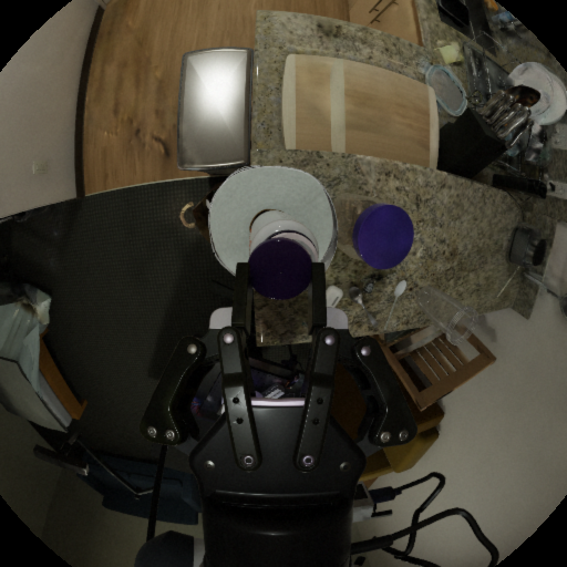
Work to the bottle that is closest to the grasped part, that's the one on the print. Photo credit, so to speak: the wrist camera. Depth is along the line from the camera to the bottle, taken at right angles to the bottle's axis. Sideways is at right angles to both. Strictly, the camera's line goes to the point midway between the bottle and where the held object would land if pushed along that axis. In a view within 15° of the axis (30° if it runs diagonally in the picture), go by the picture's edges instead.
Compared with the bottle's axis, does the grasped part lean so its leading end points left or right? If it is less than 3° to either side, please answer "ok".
right

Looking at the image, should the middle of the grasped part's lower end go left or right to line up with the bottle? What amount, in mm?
right, 6.2 mm

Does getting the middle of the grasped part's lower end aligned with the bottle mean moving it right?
yes
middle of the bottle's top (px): (290, 265)
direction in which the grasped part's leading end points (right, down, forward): [-0.01, -0.46, 0.89]
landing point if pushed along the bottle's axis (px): (279, 265)
